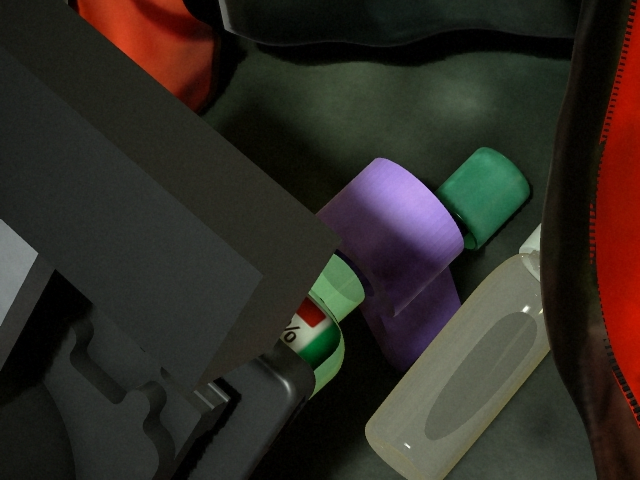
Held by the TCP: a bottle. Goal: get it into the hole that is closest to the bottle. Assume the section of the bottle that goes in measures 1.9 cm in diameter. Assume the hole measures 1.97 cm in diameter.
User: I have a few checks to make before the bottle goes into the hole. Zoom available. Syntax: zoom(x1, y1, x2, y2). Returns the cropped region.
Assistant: zoom(300, 200, 420, 320)
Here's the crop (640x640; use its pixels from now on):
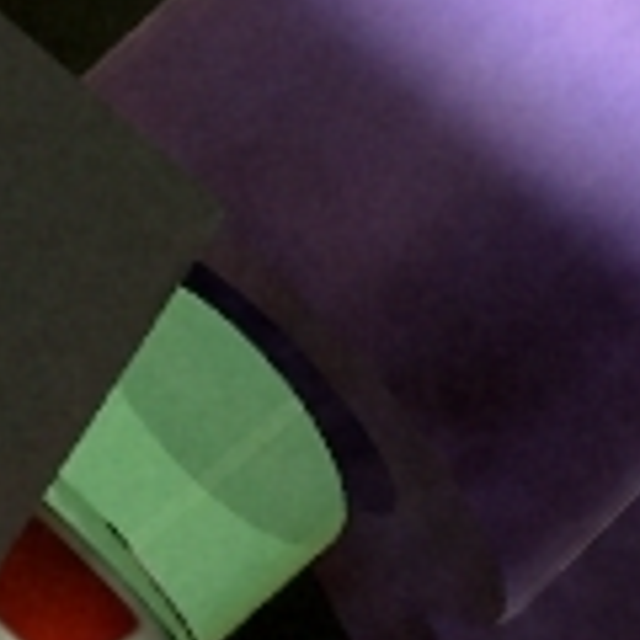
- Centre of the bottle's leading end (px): x=215, y=406
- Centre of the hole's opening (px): x=263, y=377
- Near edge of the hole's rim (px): x=297, y=346
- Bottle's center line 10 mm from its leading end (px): x=84, y=522
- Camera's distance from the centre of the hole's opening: 44.1 cm
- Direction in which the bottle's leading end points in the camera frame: [0.70, -0.60, 0.38]
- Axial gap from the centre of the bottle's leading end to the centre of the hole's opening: 2.0 mm
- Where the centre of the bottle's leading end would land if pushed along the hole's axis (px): x=241, y=381
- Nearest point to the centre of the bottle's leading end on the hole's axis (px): x=237, y=402

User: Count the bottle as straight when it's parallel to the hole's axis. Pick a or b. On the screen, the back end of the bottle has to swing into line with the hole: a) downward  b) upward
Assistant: a

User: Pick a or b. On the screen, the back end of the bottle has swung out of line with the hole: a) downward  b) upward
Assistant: b

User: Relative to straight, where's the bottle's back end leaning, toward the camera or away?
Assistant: It's leaning toward the camera.

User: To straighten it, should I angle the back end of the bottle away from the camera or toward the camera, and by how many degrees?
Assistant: Away from the camera, 9 degrees

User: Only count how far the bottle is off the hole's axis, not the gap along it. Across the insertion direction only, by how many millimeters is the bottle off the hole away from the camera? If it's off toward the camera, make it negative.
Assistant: +4.2 mm

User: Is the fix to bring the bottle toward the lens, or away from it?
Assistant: Toward the lens, 4.2 mm.
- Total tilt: 9 degrees
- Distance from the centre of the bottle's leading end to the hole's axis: 4.3 mm
